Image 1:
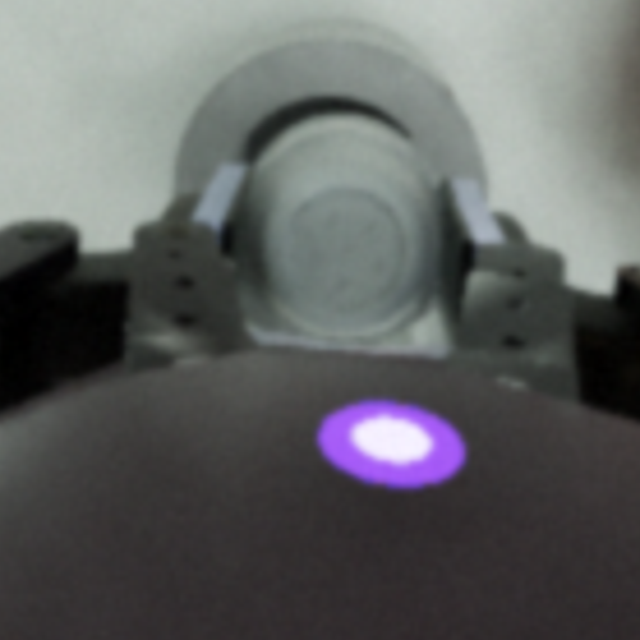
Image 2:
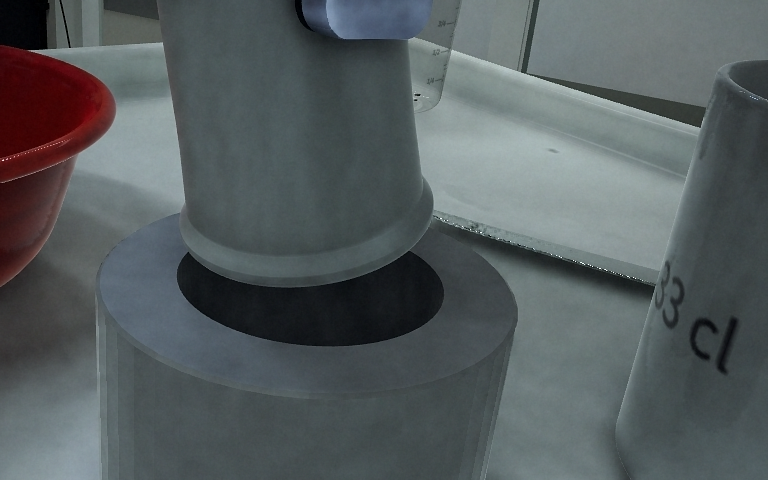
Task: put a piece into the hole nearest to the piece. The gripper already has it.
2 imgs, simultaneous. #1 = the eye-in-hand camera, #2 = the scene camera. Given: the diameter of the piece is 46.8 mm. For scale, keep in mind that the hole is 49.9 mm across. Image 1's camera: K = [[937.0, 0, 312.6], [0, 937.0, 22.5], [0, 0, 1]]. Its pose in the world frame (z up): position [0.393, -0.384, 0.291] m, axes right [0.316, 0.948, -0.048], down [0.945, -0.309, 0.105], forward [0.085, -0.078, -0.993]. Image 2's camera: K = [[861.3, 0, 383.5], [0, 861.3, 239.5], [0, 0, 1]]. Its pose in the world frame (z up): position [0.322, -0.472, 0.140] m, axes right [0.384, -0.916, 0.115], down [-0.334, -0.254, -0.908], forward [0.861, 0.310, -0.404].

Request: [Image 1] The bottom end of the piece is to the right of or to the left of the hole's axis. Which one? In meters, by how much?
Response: 0.0035 m right
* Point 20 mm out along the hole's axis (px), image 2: (321, 177)
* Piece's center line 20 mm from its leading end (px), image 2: (296, 116)
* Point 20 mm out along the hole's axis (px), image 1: (326, 221)
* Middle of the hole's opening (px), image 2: (312, 276)
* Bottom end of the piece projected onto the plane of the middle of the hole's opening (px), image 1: (342, 199)
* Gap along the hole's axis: 0.0111 m
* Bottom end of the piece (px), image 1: (342, 213)
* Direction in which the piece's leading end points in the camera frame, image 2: [0.05, 0.84, 0.55]
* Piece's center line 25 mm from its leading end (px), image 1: (342, 223)
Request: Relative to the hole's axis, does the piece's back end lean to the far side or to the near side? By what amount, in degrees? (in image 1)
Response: 13 degrees to the near side
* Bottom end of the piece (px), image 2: (308, 215)
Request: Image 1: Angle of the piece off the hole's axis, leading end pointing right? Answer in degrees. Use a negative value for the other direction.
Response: 0
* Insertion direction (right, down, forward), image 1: [0.05, -0.11, 0.99]
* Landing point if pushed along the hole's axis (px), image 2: (303, 268)
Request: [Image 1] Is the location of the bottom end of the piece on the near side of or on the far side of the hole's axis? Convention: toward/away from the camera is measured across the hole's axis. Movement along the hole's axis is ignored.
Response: Far side
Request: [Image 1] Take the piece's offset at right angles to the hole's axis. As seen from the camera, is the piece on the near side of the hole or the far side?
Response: far
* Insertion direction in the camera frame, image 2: [-0.11, 0.91, 0.40]
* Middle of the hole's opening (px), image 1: (328, 196)
